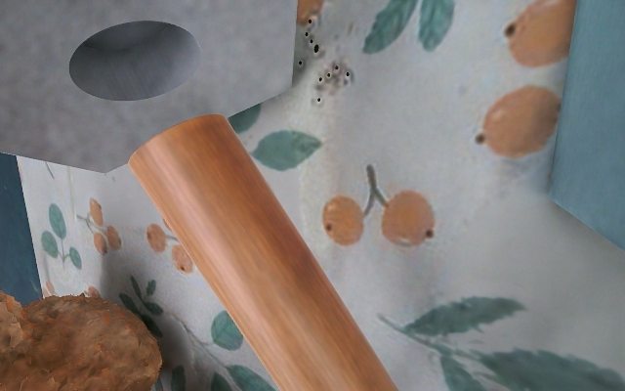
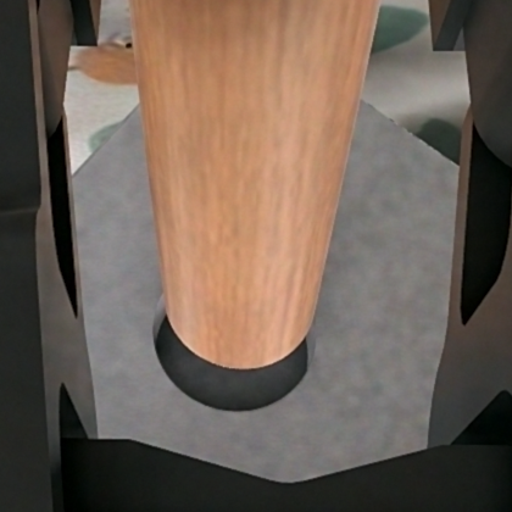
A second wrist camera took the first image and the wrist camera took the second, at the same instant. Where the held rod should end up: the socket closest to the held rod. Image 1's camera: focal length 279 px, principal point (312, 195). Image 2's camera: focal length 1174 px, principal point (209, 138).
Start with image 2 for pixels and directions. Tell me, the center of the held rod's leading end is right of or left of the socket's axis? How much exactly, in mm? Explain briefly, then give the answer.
Leading end at (239, 297), socket at (234, 330)
Gap along the axis ≈ 21.1 mm
Pushed straight in, it lands at (235, 331)
Its miss has a component of 0.4 px right
Scale that way ≈ 5.41 px/mm
Offset = 0.4 / 5.41 = 0.1 mm
=> 0.1 mm right

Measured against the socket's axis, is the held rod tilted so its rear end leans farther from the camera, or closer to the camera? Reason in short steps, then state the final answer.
If it were straight, the held rod would be seen about 17° from end-on
It's seen about 24° from end-on
Its rear end leans 24 - 17 = 7° farther from the camera, so its leading end points closer to the camera
=> farther

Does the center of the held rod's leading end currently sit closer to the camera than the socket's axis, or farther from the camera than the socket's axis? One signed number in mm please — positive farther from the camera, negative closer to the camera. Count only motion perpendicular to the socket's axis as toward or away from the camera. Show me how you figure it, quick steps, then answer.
Image 2: leading end at (239, 297), socket at (234, 330)
Image 1: leading end at (180, 141), socket at (143, 67)
Let g be the gap along the axis, d the offset away from image 2's camera, and s the offset to the right in image 2
s ≈ 0.1 mm
In image 2 it looks 5.5 mm out along the axis: 0.27 g + 0.96 d = 5.5
In image 1 it looks 17.6 mm out along the axis: 0.84 g + 0.41 d + 0.36 s = 17.6
Solving: g = 21.0 mm, d = -0.2 mm
=> -0.2

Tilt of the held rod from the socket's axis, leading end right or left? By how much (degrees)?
2 degrees right
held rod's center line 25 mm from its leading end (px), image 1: (234, 224)
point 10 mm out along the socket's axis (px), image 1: (161, 102)
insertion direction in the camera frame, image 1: [-0.46, -0.89, 0.00]
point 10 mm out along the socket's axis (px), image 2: (236, 315)
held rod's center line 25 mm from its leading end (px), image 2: (243, 229)
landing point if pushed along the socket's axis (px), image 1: (142, 67)

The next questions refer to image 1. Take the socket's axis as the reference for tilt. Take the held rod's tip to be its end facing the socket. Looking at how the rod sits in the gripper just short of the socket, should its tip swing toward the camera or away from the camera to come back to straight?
Its tip should swing 4° away from the camera.

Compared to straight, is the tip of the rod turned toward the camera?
Yes

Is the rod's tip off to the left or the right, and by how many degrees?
The left, 6°

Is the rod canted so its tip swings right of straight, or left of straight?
Left
